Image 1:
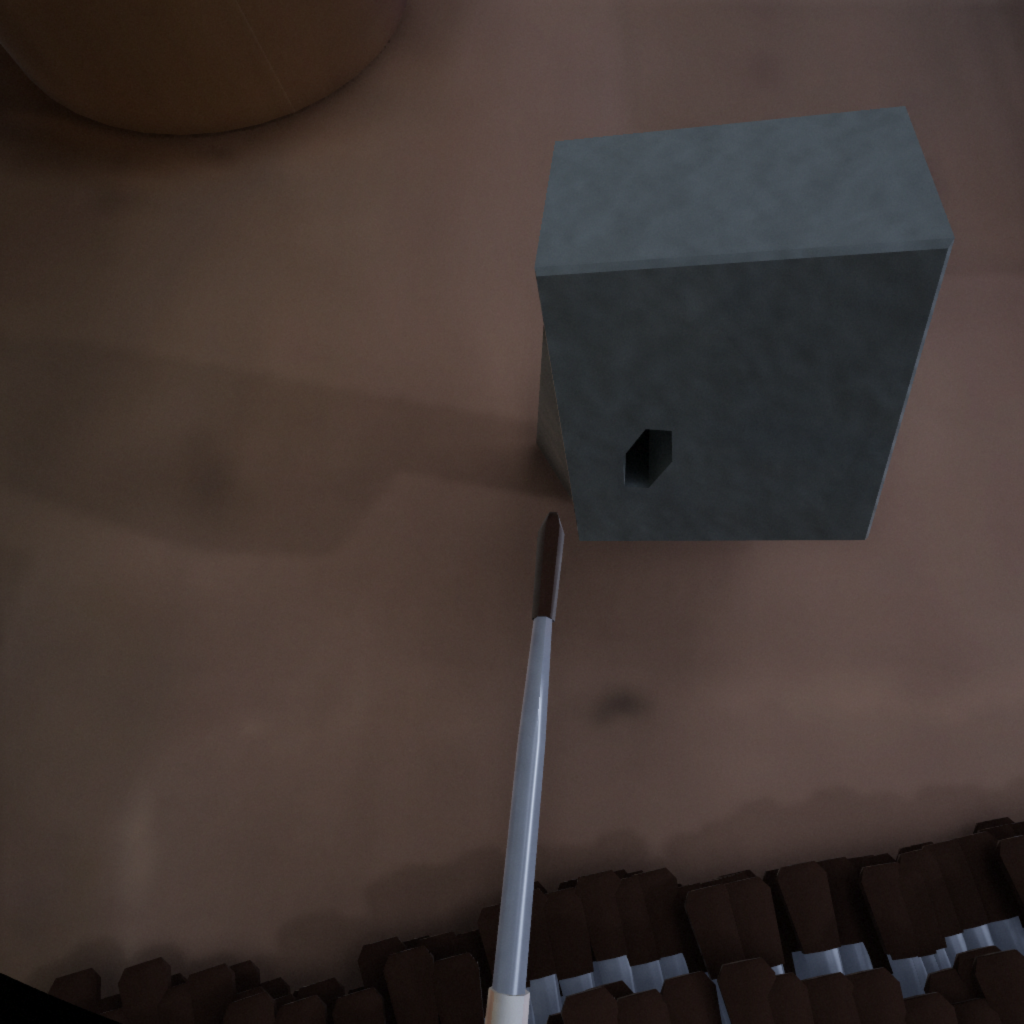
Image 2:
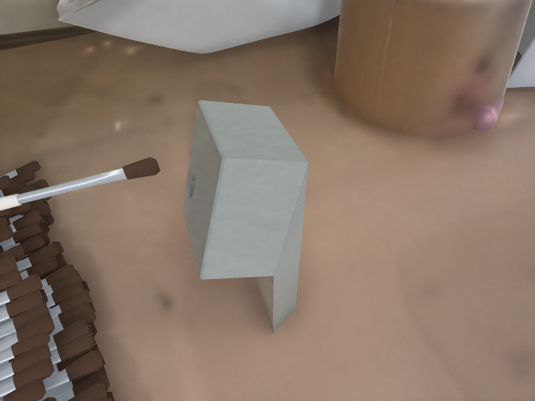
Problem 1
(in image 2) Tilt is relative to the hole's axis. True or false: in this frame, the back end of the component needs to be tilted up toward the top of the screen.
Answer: True
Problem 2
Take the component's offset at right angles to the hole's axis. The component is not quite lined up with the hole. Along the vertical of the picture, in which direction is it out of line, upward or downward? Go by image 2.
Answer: Upward
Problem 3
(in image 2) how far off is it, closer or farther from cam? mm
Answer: farther, 7 mm
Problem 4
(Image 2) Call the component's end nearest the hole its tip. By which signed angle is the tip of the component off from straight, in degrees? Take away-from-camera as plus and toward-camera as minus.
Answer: -14°
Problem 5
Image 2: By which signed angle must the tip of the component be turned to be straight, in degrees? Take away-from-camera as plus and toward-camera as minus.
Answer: +14°
